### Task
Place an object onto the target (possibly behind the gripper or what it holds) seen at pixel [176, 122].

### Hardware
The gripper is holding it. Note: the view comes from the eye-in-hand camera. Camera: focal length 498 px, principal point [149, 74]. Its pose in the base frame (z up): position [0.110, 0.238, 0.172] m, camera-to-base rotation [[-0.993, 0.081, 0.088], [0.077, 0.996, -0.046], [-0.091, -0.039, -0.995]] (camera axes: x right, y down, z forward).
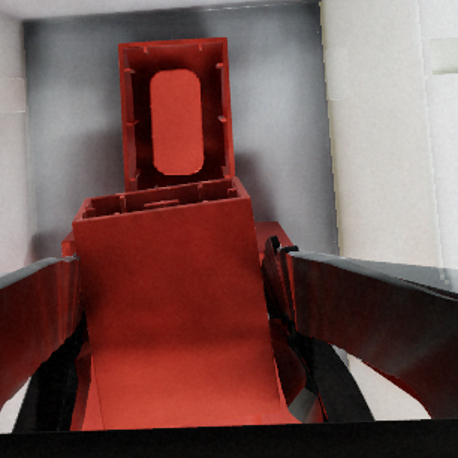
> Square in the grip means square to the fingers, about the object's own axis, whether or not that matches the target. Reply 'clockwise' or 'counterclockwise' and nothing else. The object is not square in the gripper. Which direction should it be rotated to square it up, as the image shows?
clockwise
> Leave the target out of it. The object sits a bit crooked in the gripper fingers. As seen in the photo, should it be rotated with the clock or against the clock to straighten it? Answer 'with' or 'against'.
with
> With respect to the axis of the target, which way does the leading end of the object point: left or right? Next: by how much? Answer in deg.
4 deg left
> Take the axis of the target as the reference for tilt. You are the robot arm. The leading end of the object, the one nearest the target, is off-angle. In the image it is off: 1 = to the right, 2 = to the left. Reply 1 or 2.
2
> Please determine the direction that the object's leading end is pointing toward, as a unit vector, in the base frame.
[0.06, -0.07, -1.00]
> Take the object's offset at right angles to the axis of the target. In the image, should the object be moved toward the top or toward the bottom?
Top
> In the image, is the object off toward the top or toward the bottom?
Bottom
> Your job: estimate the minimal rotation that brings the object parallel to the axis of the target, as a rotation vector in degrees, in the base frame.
[4, 3, 0]
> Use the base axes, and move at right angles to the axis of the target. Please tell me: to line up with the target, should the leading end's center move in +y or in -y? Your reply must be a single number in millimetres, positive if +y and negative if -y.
-30.0
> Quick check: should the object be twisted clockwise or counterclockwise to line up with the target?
clockwise
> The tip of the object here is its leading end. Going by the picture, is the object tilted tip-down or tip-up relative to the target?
tip-up
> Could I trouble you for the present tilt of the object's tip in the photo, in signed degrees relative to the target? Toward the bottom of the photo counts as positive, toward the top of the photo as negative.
-4°
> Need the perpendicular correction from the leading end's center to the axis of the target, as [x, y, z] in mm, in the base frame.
[-1.3, -30.0, 0.0]
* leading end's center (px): [174, 278]
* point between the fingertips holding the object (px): [176, 291]
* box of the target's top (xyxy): [116, 35, 237, 208]
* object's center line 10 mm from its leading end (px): [175, 301]
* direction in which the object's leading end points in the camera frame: [0.03, -0.03, 1.00]
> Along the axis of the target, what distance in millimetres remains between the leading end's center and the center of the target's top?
Can't tell exactly from nearly end-on: about 27 to 43 mm. A look from the side would help.
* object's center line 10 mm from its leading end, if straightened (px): [172, 297]
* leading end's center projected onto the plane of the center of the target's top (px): [180, 227]
